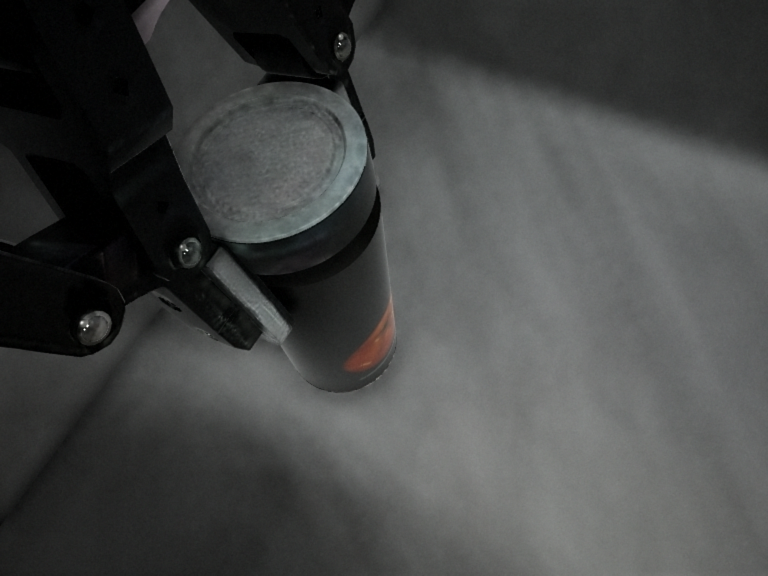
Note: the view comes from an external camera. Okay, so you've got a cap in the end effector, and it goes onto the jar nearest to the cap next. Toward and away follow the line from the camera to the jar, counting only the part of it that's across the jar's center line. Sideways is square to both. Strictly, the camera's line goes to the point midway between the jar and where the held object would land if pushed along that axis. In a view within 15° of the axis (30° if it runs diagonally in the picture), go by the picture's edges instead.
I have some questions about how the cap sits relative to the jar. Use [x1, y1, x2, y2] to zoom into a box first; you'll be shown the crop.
[130, 30, 500, 400]
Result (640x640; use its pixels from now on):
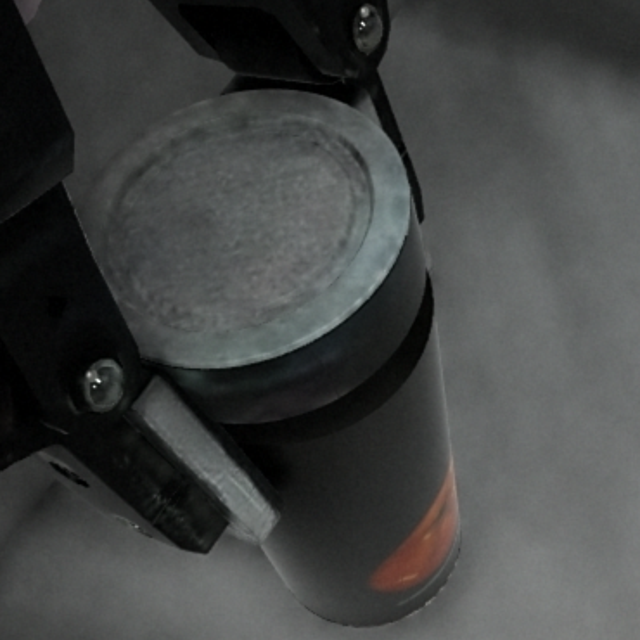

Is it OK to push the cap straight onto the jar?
No. Swing the cap's rear end 3° to the right and 3° toward the viewer, pivoting on its lower end. Move the cap 1 mm to the right and 1 mm away from the viewer. Then slide it straight on.
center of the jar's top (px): [284, 310]
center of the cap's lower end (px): [267, 283]
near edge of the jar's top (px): [331, 435]
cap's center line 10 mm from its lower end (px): [242, 231]
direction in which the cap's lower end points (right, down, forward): [0.13, 0.46, 0.88]
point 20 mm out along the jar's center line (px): [249, 214]
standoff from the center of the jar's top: 9 mm
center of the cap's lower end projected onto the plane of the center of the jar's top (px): [281, 320]
